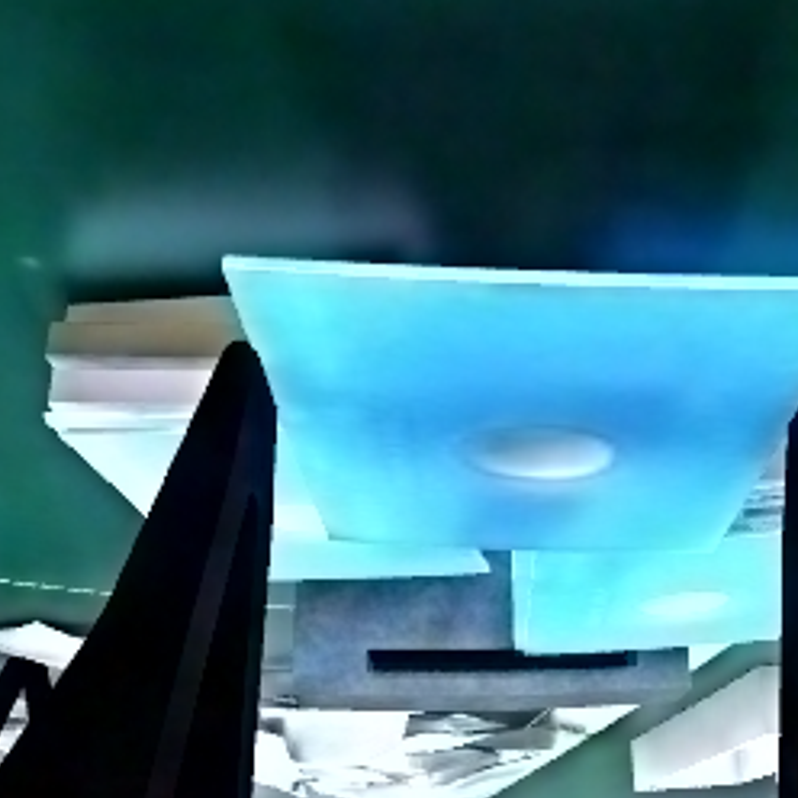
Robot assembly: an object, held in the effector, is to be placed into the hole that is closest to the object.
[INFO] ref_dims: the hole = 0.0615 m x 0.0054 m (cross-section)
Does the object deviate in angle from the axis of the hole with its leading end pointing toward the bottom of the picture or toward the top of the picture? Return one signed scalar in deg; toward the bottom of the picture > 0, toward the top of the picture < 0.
-1
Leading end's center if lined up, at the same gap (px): x=535, y=529
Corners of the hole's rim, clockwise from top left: x=366, y=649, x=637, y=643, x=638, y=666, x=366, y=672
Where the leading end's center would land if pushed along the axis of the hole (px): x=493, y=672
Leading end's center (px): x=521, y=546

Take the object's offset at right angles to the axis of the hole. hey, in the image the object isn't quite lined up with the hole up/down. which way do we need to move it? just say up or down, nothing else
up

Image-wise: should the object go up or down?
Up
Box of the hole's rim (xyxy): [366, 643, 638, 672]

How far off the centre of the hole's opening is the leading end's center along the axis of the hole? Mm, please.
Hard to tell from nearly end-on: about 93 to 122 mm. A side view would settle it.

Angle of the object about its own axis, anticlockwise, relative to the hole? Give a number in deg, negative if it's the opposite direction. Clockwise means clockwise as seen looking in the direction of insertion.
-4

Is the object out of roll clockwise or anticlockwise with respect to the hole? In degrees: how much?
4° clockwise

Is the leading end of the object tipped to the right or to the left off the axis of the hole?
Right
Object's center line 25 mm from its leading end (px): x=527, y=496
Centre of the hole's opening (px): x=502, y=660
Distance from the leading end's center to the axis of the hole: 3.5 mm
